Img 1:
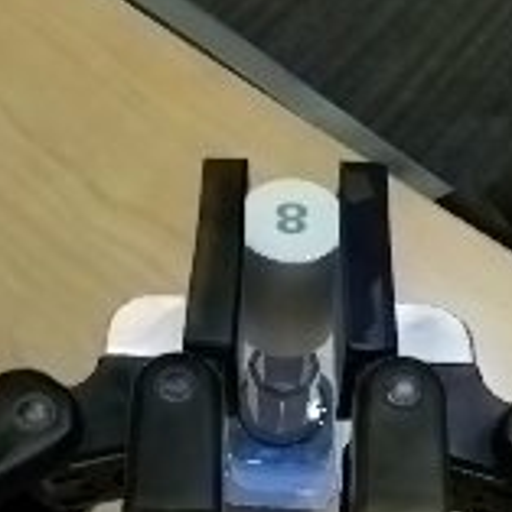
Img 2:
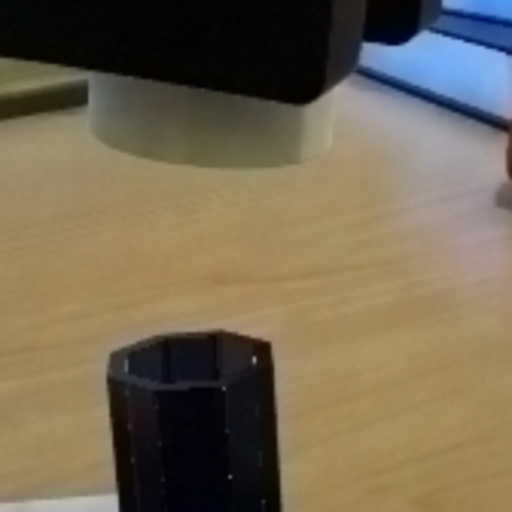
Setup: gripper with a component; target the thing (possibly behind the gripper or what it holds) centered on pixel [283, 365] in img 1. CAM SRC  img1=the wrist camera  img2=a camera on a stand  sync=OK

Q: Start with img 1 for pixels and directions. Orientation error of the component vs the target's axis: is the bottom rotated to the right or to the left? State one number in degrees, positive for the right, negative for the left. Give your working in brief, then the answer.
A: Bottom at [285, 315]
20 mm back along its center line: [290, 247]
If it were straight, that would be at [288, 265]
The difference has a component of 0.7 px to the right
At about 6.36 px/mm, that's 0.7 / 6.36 = 0.1 mm
Its back end leans asin(0.1 / 20) = 0° that way
Answer: 0
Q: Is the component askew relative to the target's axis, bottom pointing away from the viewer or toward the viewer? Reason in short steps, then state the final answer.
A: Bottom at [285, 315]
20 mm back along its center line: [290, 247]
If it were straight, that would be at [288, 265]
The difference has a component of 18.4 px away from the viewer
At about 5.54 px/mm, that's 18.4 / 5.54 = 3.3 mm
Its back end leans asin(3.3 / 20) = 9° that way, so its bottom points toward the viewer
Answer: Toward
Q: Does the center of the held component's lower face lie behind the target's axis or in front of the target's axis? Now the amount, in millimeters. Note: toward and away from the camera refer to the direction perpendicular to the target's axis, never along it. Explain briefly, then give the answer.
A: Img 1: bottom at [285, 315], target at [283, 365]
Img 2: bottom at [208, 135], target at [190, 358]
Let g be the gap along the axis, d the offset away from img 1's camera, and s the offset to the right in img 1
s ≈ -0.3 mm
In img 1 it looks 8.8 mm out along the axis: 0.36 g + 0.93 d = 8.8
In img 2 it looks 16.1 mm out along the axis: 0.94 g - 0.14 d - 0.3 s = 16.1
Solving: g = 17.4 mm, d = 2.7 mm
Answer: Behind, 2.7 mm
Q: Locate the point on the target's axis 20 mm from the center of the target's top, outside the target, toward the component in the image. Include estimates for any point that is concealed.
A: [286, 324]
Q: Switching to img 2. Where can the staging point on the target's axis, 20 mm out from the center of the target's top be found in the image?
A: [170, 101]
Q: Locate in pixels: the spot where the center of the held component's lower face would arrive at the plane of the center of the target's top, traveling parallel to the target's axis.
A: [224, 360]
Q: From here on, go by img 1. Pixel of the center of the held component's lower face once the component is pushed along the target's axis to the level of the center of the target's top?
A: [283, 352]
